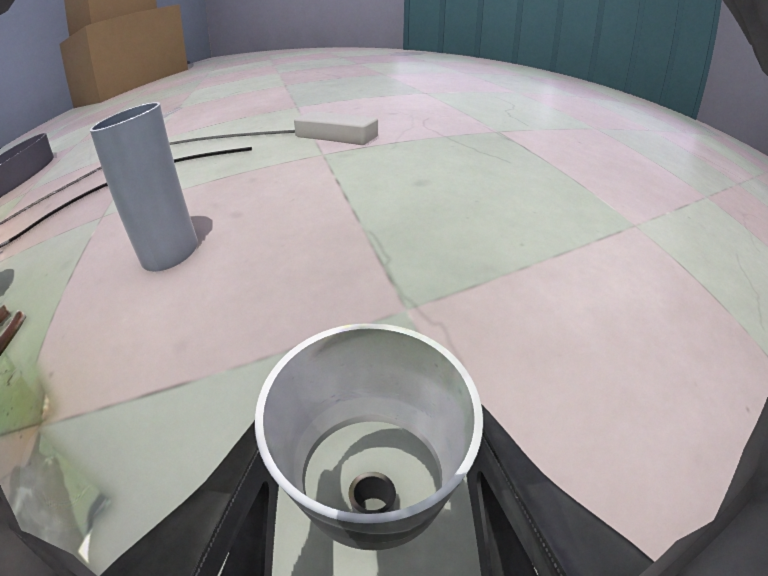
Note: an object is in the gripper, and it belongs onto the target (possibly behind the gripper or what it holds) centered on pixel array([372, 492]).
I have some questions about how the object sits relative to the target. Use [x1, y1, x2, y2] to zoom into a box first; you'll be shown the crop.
[220, 326, 470, 576]
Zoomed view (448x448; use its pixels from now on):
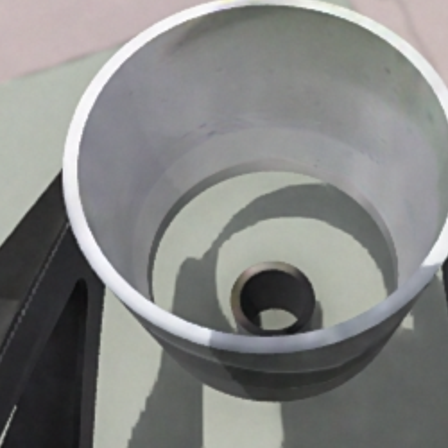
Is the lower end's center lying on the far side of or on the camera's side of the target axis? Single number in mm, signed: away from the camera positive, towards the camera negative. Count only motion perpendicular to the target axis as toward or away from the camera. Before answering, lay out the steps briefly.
Lower end at [273, 276], target at [272, 298]
Gap along the axis ≈ 6.0 mm
Pushed straight on, it lands at [273, 284]
Its miss has a component of 13.8 px away from the camera
Scale that way ≈ 4.32 px/mm
Offset = 13.8 / 4.32 = 3.2 mm
So: 3.2
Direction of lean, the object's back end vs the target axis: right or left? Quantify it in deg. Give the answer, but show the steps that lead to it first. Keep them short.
Lower end at [273, 276]
50 mm back along its center line: [266, 175]
If it were straight, that would be at [267, 171]
The difference has a component of 0.3 px left
At about 7.14 px/mm, that's 0.3 / 7.14 = 0.0 mm
Its back end leans asin(0.0 / 50) = 0° that way
So: 0 degrees
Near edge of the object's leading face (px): [282, 402]
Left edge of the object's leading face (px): [143, 279]
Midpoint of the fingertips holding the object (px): [269, 174]
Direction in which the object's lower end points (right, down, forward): [-0.01, 0.73, 0.68]
